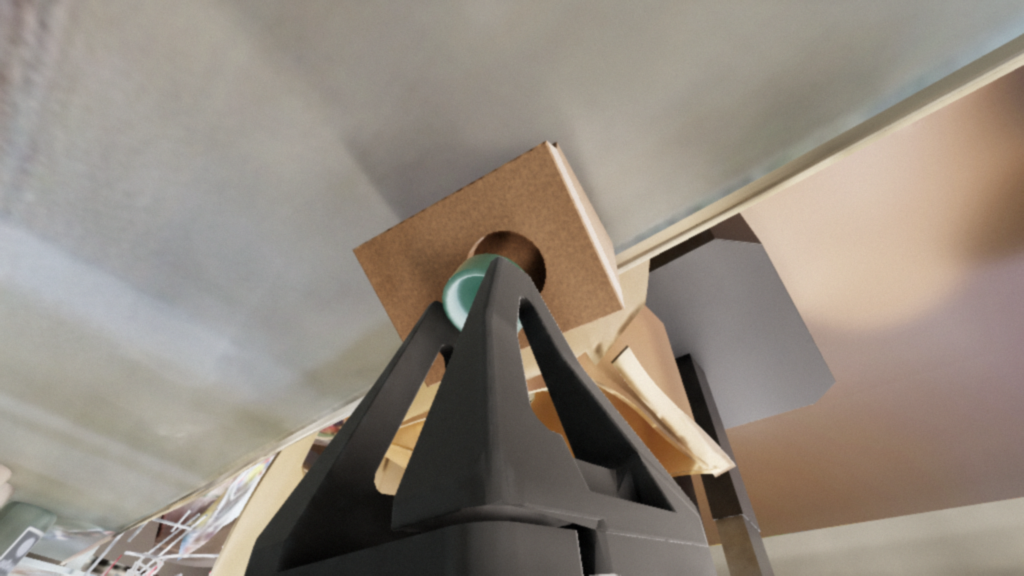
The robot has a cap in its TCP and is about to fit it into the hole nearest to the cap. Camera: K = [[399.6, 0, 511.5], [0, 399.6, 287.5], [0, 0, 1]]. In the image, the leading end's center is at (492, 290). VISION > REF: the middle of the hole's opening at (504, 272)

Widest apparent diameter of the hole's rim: 83 px
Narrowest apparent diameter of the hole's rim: 78 px
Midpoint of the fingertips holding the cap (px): (477, 289)
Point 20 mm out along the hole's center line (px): (490, 285)
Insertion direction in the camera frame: [0.21, -0.24, 0.95]
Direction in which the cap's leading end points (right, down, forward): [0.24, -0.48, 0.84]
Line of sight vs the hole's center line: 18 degrees
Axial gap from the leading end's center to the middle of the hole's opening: 8.9 mm
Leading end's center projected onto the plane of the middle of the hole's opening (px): (499, 284)

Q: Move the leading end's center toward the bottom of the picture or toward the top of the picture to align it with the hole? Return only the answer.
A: Up

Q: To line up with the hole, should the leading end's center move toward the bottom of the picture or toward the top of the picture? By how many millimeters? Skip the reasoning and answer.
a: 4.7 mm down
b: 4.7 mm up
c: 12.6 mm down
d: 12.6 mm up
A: b

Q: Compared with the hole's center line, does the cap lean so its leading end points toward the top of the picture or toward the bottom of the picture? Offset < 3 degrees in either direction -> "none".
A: Up

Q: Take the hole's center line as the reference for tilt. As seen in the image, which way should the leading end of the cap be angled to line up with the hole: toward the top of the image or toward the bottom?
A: bottom

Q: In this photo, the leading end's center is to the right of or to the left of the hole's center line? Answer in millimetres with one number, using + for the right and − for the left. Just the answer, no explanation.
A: -2.1

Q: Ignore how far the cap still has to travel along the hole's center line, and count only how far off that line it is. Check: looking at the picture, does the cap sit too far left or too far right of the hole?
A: Too far left
